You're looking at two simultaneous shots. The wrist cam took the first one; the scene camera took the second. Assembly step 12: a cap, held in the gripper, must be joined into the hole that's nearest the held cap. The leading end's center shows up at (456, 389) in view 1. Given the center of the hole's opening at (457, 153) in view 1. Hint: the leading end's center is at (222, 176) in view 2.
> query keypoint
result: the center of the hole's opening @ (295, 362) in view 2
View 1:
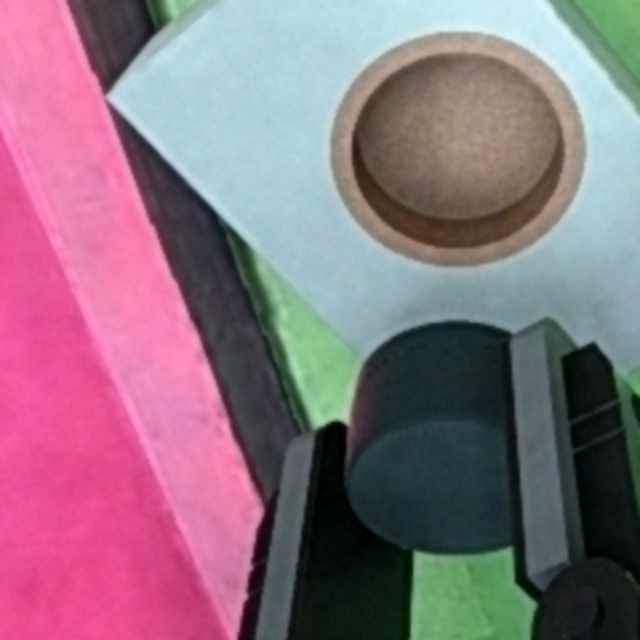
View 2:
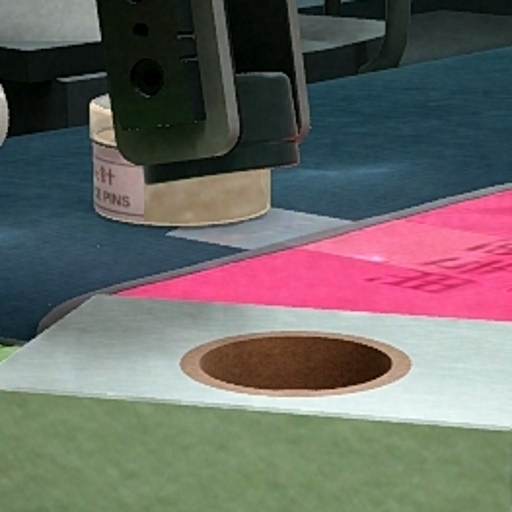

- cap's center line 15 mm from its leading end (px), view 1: (454, 479)
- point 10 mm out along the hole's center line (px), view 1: (458, 179)
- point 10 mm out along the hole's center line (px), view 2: (295, 308)
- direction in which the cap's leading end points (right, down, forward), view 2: [0.12, 0.99, 0.08]
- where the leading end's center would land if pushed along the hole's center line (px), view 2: (223, 333)
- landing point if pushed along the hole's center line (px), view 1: (455, 280)
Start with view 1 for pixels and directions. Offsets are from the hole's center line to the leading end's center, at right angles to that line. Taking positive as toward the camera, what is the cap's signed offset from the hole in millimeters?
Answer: -23.6 mm
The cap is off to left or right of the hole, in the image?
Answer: Left
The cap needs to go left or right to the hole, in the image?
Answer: Right
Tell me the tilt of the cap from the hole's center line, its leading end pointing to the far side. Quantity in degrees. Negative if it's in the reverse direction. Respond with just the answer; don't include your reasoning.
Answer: -14
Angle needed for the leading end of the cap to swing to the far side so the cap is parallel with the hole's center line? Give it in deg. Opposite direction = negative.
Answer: 14
